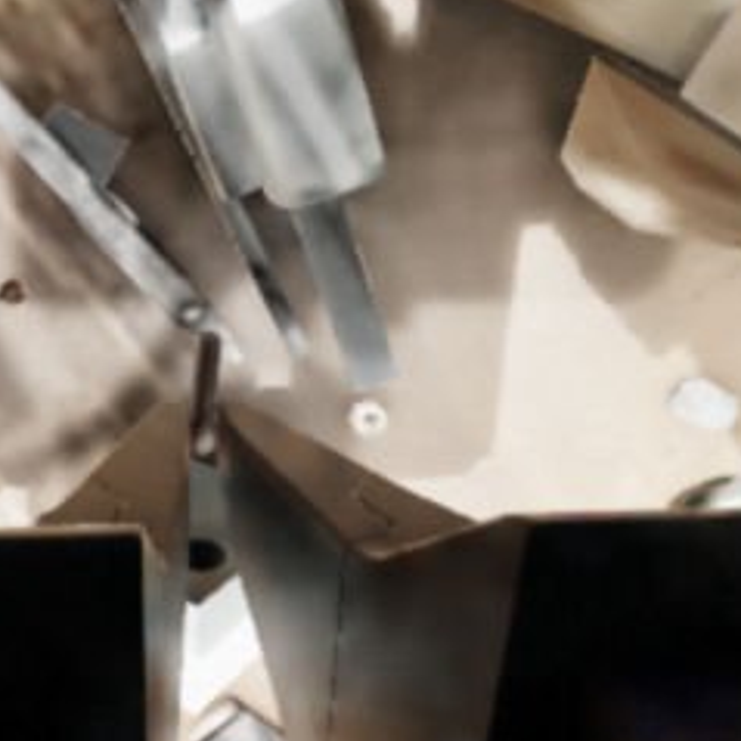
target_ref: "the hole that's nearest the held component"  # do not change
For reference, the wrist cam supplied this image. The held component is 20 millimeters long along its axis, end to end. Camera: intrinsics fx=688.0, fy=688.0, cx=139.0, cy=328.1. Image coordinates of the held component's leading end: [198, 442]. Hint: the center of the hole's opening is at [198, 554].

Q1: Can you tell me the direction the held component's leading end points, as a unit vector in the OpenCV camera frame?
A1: [-0.04, 0.86, 0.51]
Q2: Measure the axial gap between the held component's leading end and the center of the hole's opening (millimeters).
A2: 19.6
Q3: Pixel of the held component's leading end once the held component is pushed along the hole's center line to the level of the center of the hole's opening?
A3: [197, 548]
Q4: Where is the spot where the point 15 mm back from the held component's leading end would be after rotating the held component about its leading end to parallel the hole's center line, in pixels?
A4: [198, 354]
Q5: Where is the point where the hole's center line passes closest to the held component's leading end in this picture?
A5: [199, 447]
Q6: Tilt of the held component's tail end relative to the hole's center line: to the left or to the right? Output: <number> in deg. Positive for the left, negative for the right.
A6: -4
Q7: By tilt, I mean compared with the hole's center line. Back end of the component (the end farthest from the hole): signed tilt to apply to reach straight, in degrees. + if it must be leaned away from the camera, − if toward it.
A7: 14°
